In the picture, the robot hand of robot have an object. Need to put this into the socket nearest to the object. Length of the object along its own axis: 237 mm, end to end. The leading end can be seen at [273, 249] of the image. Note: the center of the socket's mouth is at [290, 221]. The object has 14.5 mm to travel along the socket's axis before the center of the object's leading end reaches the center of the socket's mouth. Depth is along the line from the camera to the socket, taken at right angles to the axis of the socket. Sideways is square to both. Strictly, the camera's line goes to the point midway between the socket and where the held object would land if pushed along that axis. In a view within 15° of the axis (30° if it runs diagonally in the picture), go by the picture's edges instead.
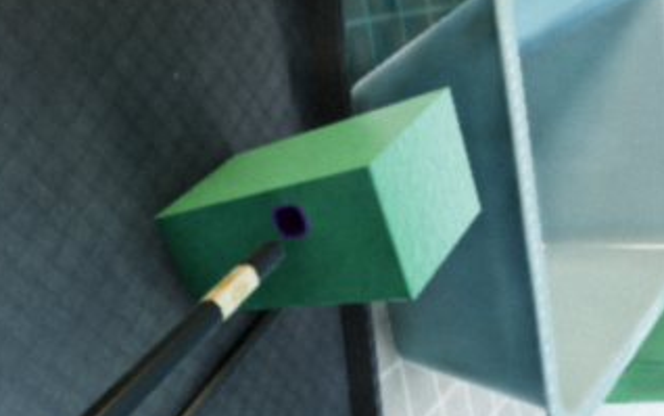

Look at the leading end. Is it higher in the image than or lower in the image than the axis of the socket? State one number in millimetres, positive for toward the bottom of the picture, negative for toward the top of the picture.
2.8

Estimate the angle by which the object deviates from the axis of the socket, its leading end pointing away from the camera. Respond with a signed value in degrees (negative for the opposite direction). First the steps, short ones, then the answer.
If it were straight, the object would be seen about 44° from end-on
It's seen about 38° from end-on
Its tail end leans 44 - 38 = 6° nearer to the camera, so its leading end points further from the camera
So: 6

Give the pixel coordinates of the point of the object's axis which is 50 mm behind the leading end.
[185, 337]

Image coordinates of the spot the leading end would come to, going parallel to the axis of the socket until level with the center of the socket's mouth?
[297, 227]

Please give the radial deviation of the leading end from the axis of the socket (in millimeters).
2.8 mm
